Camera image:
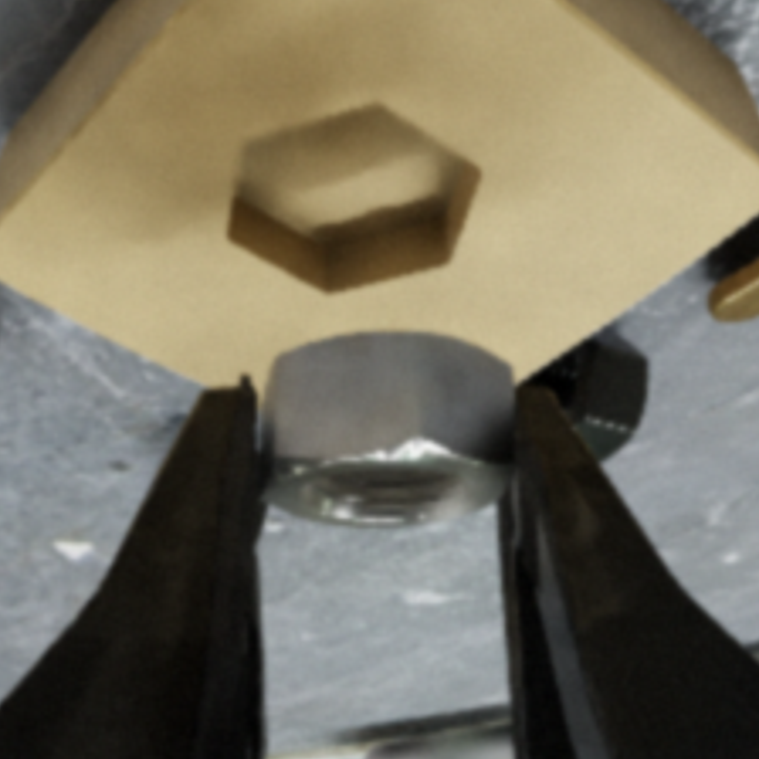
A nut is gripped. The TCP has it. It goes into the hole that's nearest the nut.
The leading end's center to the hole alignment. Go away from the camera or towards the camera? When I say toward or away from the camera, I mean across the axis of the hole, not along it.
Towards

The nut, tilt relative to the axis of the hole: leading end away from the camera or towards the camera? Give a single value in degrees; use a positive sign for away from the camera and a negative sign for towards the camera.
-12.0

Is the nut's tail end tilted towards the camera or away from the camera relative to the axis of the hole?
Away

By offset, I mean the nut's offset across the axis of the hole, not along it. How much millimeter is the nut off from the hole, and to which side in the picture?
2.9 mm to the right

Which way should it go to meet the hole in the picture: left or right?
Left
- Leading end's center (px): [382, 378]
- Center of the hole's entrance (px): [351, 207]
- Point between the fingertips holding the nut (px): [384, 442]
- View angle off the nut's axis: 66.0°
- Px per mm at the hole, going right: 9.0
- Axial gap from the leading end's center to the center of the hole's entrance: 19.6 mm
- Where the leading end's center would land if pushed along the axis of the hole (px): [377, 241]
